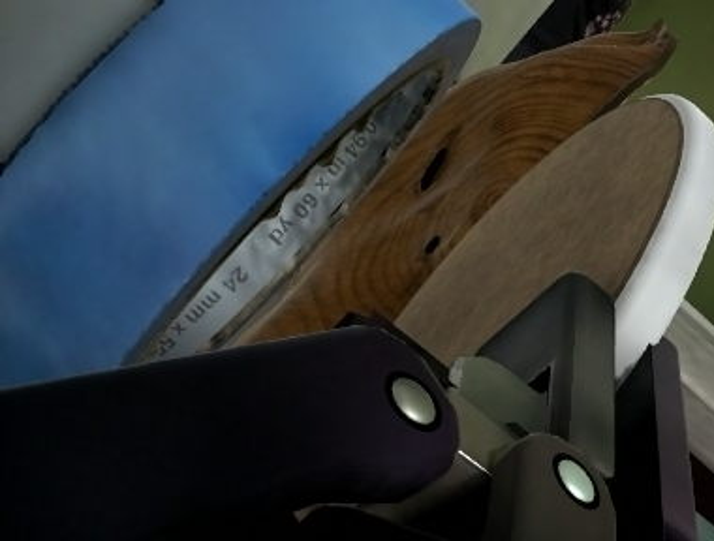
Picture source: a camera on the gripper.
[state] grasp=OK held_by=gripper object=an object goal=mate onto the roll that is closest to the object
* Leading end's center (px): (466, 324)
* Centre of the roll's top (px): (289, 242)
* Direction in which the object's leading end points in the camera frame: [-0.75, -0.61, -0.24]
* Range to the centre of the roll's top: 17.1 cm
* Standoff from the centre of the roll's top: 31 mm
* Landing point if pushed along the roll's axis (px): (331, 202)

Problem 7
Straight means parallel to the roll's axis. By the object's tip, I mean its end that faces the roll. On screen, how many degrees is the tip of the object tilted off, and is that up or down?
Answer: 4°, down

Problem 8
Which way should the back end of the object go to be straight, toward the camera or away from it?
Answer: Toward the camera, by 11°.

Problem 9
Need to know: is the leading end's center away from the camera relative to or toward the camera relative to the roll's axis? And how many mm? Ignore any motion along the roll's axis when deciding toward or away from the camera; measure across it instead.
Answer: Unclear from this view: probably between 0 mm and 11 mm away. I'd look again from closer, or from another side.
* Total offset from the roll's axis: 11 mm
